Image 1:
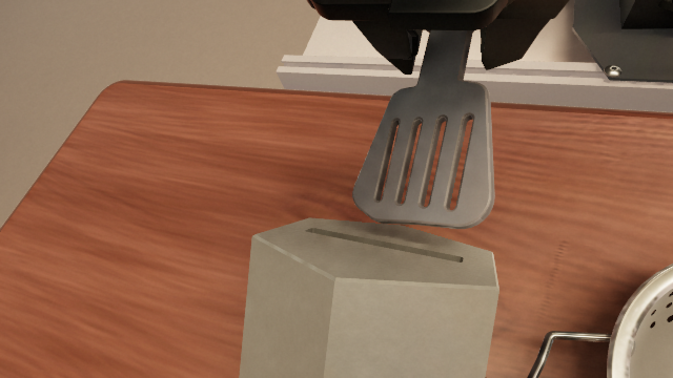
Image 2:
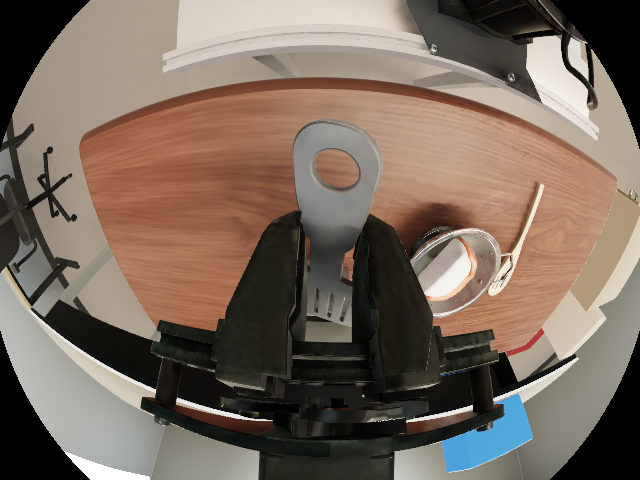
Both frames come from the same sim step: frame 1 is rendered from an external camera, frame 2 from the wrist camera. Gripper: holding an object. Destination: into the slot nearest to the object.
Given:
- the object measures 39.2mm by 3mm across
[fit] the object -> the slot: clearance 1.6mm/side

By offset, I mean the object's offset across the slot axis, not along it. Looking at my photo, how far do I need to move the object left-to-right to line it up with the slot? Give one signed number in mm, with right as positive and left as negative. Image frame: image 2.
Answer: -7.1 mm

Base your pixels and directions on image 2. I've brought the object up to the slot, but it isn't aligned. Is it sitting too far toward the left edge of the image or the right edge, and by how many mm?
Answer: The right edge, 7.1 mm

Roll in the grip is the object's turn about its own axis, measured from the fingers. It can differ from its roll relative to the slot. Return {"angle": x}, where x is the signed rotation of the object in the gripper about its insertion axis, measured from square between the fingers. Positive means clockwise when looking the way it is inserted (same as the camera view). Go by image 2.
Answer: {"angle": 20}

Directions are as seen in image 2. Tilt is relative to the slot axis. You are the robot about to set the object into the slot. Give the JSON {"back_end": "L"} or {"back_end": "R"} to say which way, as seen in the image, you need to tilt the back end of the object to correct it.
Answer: {"back_end": "L"}

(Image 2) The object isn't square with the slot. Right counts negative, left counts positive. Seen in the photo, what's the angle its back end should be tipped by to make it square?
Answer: 2°

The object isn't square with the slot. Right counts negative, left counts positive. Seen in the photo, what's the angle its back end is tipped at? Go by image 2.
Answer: -2°

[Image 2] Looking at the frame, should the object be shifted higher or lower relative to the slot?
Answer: Higher

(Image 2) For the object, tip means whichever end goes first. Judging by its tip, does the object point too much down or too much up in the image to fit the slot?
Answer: down

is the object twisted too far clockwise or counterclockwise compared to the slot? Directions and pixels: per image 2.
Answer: clockwise

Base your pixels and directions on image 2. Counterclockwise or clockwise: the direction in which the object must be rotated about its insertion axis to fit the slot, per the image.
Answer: counterclockwise
